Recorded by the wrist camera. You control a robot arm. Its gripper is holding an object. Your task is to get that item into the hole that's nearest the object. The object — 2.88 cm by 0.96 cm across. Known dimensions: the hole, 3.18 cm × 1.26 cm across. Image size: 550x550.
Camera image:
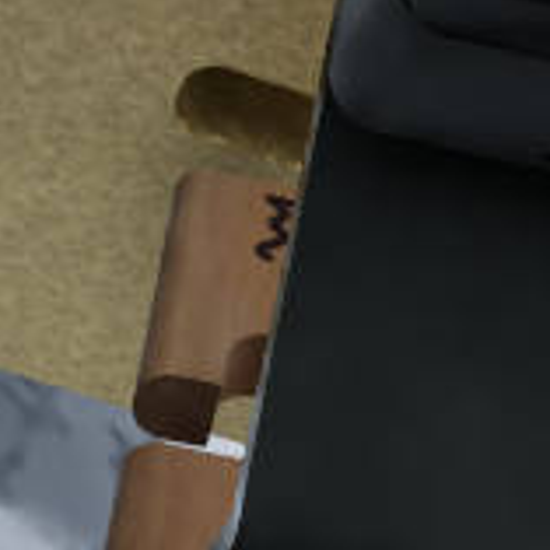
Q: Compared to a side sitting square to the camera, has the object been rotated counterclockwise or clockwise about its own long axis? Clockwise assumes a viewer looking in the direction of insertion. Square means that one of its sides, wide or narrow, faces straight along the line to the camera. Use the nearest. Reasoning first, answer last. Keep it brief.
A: Across its leading end, its midline runs from [173, 193] to [394, 239]
Square to the camera, that would run from [171, 204] to [397, 228]
So it's rolled about 7° clockwise
Answer: Clockwise
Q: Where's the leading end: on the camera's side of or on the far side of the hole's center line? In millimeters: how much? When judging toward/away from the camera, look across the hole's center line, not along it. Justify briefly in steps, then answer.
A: Leading end at [284, 216], hole at [293, 130]
Gap along the axis ≈ 11.4 mm
Pushed straight in, it lands at [291, 156]
Its miss has a component of 26.6 px away from the camera
Scale that way ≈ 5.7 px/mm
Offset = 26.6 / 5.7 = 4.7 mm
Answer: 4.7 mm to the far side
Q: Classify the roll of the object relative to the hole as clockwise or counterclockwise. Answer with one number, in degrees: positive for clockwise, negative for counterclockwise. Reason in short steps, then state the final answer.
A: Across its leading end, its midline runs from [173, 193] to [394, 239]
Matched to the hole, that would run from [178, 178] to [388, 253]
So it's rolled about 9° counterclockwise
Answer: -9
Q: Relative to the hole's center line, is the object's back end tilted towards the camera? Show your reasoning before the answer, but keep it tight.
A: If it were straight, the object would be seen about 44° from end-on
It's seen about 36° from end-on
Its back end leans 44 - 36 = 8° towards the camera, so its leading end points away from the camera
Answer: Yes
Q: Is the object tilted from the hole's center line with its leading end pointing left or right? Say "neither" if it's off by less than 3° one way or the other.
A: neither
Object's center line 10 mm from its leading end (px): [279, 264]
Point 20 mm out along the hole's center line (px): [280, 237]
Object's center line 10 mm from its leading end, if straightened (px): [277, 272]
